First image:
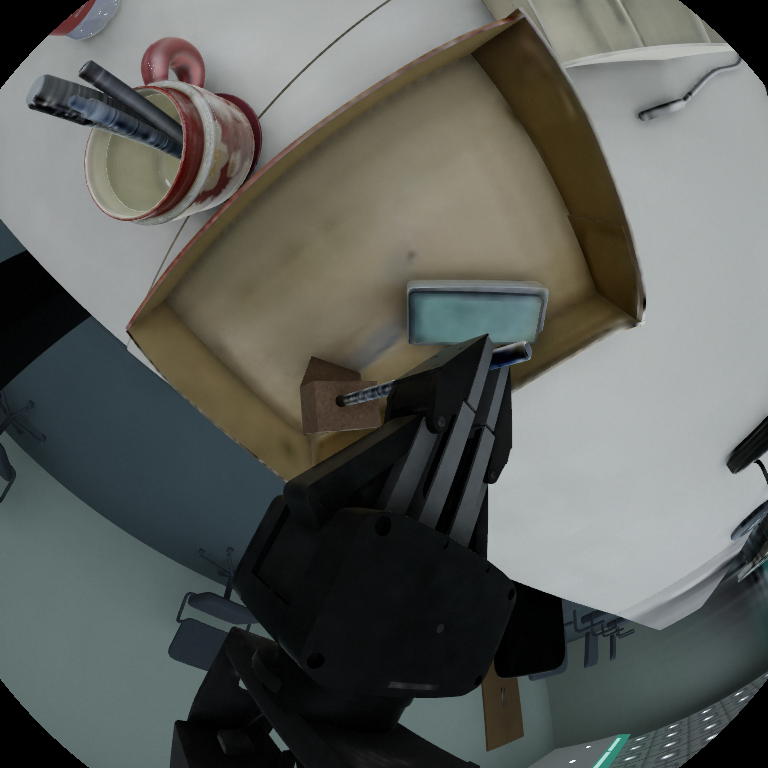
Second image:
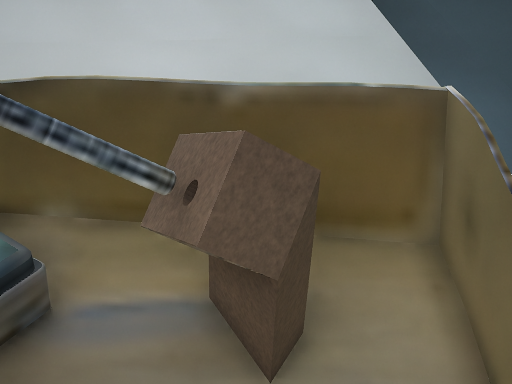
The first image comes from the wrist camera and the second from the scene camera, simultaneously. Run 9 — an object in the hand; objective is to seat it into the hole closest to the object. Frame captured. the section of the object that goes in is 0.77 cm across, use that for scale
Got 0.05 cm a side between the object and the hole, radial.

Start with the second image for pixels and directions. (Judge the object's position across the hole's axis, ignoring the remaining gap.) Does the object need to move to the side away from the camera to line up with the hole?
No
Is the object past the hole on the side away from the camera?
Yes
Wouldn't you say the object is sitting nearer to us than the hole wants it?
No
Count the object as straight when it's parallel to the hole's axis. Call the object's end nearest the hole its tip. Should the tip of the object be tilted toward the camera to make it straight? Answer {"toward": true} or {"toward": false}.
{"toward": false}
